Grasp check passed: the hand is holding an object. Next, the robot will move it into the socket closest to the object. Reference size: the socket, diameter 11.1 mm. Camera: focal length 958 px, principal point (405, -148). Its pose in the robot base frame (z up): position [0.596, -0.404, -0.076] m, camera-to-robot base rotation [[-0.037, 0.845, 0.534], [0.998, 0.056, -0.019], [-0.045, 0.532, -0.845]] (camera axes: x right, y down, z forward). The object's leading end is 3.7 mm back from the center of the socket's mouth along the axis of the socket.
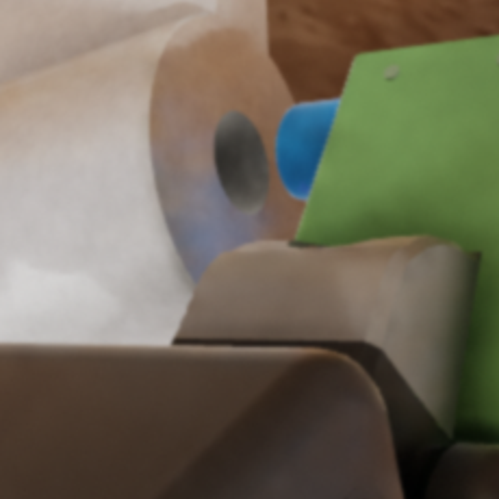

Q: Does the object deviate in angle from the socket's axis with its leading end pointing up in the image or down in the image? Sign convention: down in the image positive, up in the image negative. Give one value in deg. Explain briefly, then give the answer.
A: Leading end at (290, 152)
10 mm back along its center line: (368, 144)
If it were straight, that would be at (369, 128)
The difference has a component of 15.2 px down in the image
At about 9.51 px/mm, that's 15.2 / 9.51 = 1.6 mm
Its back end leans asin(1.6 / 10) = 9° that way, so its leading end points up in the image
Answer: -9
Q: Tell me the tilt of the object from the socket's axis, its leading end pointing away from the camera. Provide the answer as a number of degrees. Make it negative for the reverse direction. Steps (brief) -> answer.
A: Leading end at (290, 152)
10 mm back along its center line: (368, 144)
If it were straight, that would be at (369, 128)
The difference has a component of 3.6 px closer to the camera
At about 3.56 px/mm, that's 3.6 / 3.56 = 1.0 mm
Its back end leans asin(1.0 / 10) = 6° that way, so its leading end points farther from the camera
Answer: 6
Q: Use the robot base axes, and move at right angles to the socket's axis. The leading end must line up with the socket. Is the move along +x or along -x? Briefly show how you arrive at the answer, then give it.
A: Move down in the image ≈ -0.6 mm, along [0.64, 0.34, 0.69]
Move farther from the camera ≈ -4.4 mm, along [0.61, 0.32, -0.72]
x: -0.6 × 0.64 + -4.4 × 0.61 = -3.1 mm
Answer: -x
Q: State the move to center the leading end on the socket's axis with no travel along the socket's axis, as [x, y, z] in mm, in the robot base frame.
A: [-3.0, -1.6, 2.7]
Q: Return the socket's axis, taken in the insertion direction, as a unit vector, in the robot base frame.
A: [0.47, -0.88, 0.00]
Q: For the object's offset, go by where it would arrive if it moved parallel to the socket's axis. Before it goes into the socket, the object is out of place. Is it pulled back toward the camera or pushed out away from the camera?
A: Pushed out
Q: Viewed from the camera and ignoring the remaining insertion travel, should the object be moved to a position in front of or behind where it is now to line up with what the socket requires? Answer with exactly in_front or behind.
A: in_front
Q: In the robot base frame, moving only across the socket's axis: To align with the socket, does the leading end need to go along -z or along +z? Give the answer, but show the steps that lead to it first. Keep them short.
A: Move down in the image ≈ -0.6 mm, along [0.64, 0.34, 0.69]
Move farther from the camera ≈ -4.4 mm, along [0.61, 0.32, -0.72]
z: -0.6 × 0.69 + -4.4 × -0.72 = 2.8 mm
Answer: +z
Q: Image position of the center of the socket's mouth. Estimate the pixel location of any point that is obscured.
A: (242, 161)
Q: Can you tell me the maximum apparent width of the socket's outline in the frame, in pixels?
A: 105 px
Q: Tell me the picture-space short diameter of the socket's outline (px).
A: 52 px
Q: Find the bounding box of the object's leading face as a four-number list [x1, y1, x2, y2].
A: [265, 106, 314, 200]
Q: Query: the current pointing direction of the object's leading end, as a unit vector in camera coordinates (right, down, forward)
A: [-0.89, 0.21, 0.40]
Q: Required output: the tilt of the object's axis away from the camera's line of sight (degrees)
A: 57 deg
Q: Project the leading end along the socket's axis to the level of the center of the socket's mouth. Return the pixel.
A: (262, 160)
